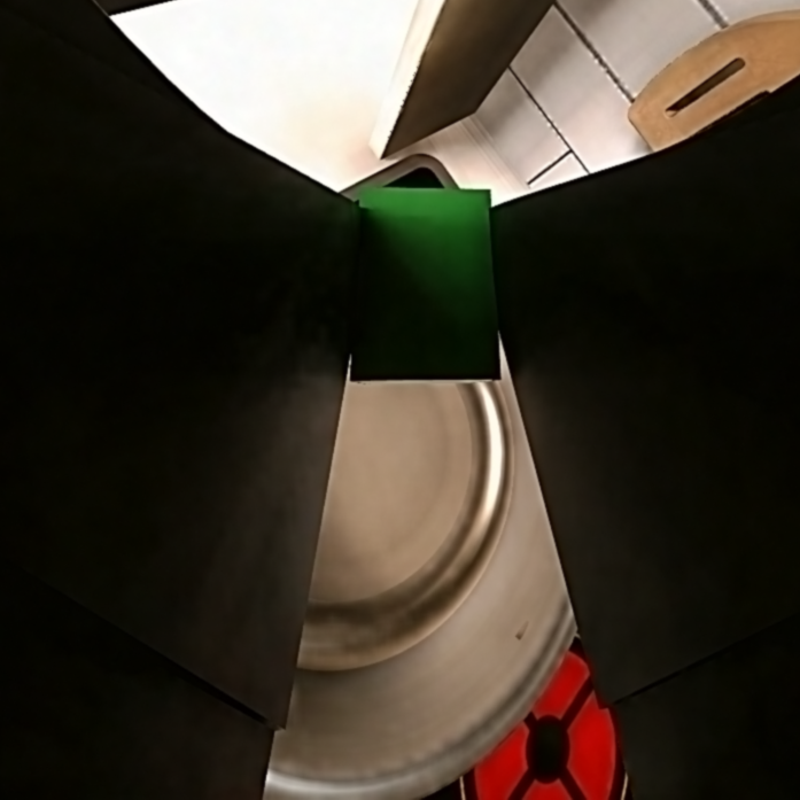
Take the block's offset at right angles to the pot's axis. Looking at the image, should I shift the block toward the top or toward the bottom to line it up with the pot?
Shift it toward the bottom of the image.
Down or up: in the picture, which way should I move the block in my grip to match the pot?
down
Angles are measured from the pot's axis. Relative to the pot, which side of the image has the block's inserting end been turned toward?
Right
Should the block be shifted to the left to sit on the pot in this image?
Yes
